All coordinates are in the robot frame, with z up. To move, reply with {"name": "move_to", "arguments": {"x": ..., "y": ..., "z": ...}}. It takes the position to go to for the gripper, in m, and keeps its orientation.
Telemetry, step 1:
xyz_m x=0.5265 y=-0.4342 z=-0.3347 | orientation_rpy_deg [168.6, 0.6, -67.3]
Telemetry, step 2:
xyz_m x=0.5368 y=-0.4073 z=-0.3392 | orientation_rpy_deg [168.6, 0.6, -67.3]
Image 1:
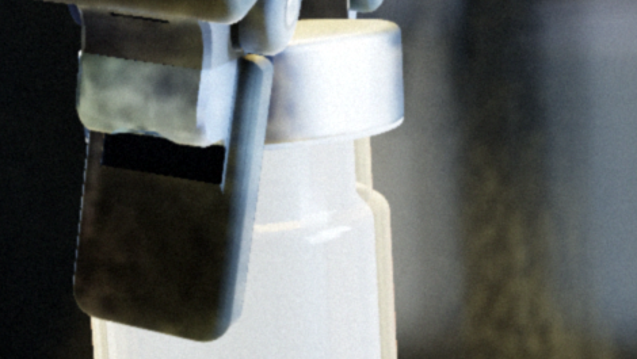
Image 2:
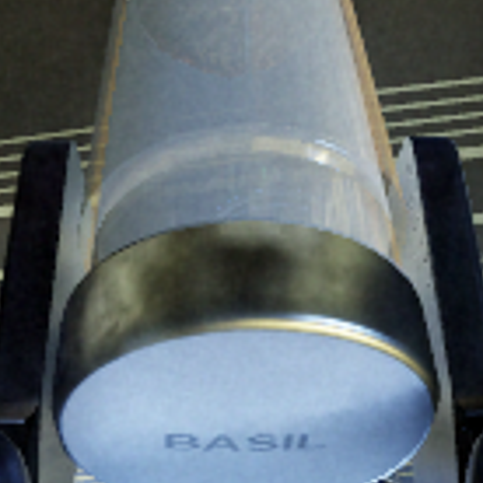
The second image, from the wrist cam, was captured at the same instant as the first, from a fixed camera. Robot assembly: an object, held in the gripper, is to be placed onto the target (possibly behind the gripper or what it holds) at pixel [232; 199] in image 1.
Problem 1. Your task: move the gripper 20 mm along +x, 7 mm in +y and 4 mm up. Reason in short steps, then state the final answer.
Now at x=0.5368 y=-0.4073 z=-0.3392
Move by x=0.0200 y=0.0070 z=0.0040
x: 0.5368 + 0.0200 = 0.5568
y: -0.4073 + 0.0070 = -0.4003
z: -0.3392 + 0.0040 = -0.3352
Answer: {"name": "move_to", "arguments": {"x": 0.5568, "y": -0.4003, "z": -0.3352}}
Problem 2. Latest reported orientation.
[168.6, 0.6, -67.3]
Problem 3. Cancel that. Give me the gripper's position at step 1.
x=0.5265 y=-0.4342 z=-0.3347
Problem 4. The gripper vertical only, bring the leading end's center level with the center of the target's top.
{"name": "move_to", "arguments": {"x": 0.5368, "y": -0.4073, "z": -0.3494}}
